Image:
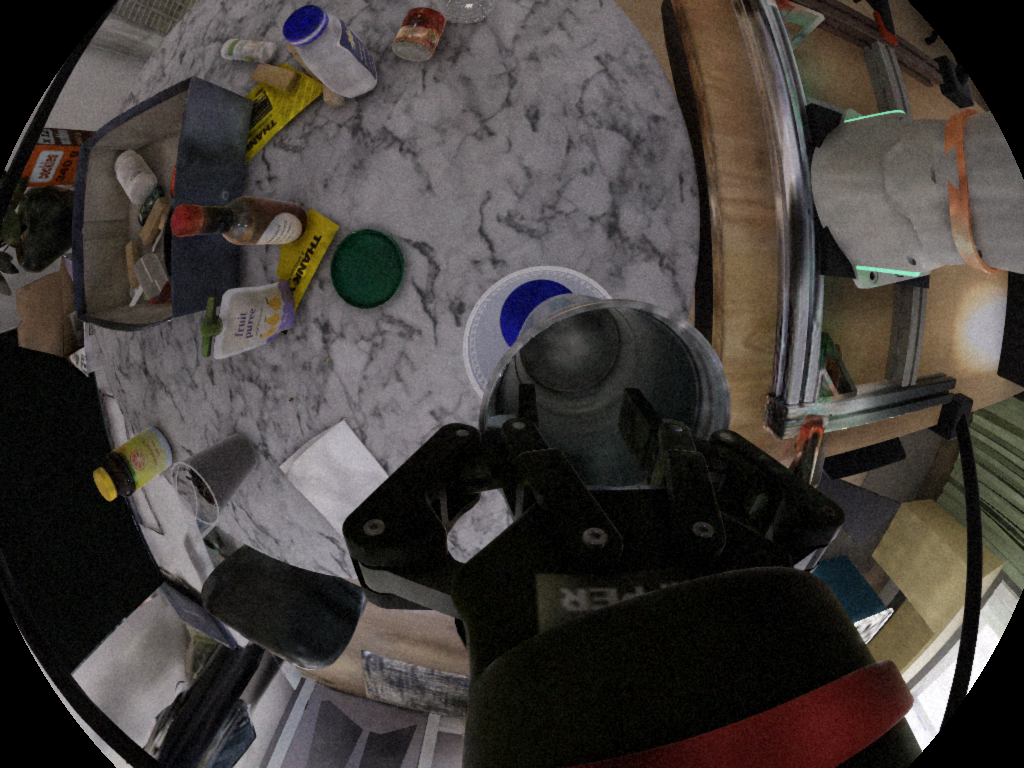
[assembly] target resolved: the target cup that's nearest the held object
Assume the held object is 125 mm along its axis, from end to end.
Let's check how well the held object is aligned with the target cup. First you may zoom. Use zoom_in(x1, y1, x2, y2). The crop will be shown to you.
zoom_in(420, 130, 760, 470)
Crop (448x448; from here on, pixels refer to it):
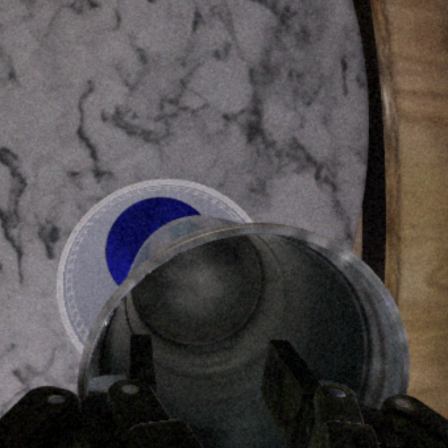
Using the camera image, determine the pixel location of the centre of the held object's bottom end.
[198, 281]
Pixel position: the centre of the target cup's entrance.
[166, 291]
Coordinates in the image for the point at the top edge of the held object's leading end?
[200, 216]
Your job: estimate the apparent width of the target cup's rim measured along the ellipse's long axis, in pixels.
210 px
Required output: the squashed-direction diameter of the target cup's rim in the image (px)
203 px
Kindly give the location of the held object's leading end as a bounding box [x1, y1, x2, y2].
[133, 217, 260, 342]
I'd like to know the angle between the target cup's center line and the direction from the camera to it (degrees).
14 degrees
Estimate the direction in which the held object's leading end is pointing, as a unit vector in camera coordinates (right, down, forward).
[0.01, -0.37, 0.93]
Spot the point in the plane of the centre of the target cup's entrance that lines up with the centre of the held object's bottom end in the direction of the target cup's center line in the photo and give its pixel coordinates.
[196, 278]
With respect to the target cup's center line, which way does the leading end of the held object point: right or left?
Left
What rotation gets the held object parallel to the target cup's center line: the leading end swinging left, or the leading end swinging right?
Right
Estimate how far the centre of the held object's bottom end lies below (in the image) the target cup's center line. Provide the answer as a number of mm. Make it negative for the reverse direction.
-7.5
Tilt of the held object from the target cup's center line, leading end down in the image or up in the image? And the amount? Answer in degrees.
Up, 3 degrees
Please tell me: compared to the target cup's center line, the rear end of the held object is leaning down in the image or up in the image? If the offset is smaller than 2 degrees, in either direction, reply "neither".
Down
